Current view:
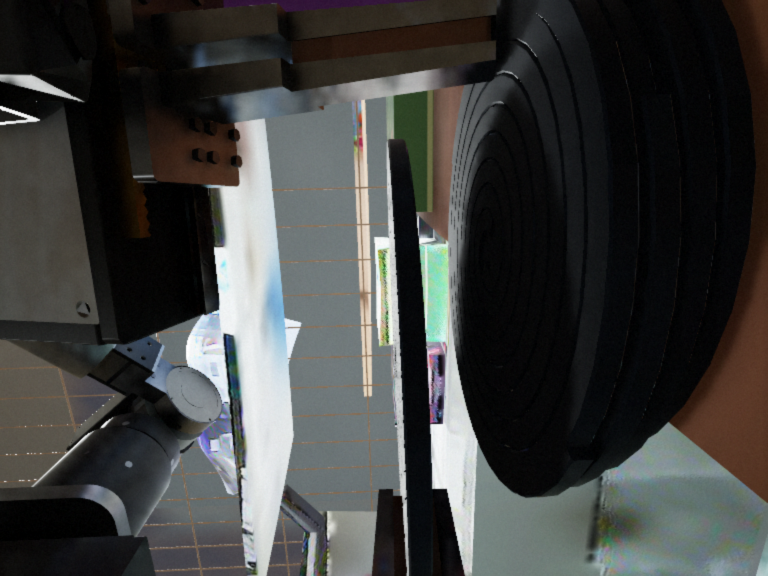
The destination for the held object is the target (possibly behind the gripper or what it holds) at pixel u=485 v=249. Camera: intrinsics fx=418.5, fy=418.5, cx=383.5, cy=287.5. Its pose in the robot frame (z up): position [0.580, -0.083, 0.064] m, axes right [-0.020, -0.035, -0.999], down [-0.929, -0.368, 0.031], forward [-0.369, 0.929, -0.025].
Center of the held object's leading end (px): (409, 357)
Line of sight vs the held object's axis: 87 degrees
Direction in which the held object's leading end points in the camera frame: [1.00, -0.04, -0.01]
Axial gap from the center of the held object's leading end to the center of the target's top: 20.5 mm
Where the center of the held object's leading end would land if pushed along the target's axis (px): (480, 354)
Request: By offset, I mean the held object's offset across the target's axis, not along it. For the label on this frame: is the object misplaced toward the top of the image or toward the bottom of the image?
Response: Bottom
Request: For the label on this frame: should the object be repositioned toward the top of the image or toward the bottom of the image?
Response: Top
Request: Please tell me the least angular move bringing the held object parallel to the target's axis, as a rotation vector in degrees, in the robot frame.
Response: [1, 1, 0]
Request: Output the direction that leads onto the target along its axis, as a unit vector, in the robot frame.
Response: [0.00, 0.00, -1.00]
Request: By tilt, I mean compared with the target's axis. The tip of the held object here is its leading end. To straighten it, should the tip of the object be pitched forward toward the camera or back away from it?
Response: The tip should be pitched back away from the camera.
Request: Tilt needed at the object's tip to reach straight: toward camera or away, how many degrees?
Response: Away, 2°
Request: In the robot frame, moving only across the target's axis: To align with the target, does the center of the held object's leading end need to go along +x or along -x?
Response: +x
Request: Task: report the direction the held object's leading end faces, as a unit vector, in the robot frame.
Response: [0.02, -0.03, -1.00]
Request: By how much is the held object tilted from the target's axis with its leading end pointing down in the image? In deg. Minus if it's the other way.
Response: -1
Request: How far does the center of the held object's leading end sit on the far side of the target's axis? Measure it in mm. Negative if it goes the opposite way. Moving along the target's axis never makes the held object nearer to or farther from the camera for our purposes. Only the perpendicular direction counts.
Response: +10.4
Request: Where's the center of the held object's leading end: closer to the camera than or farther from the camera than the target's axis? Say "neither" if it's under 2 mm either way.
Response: Farther
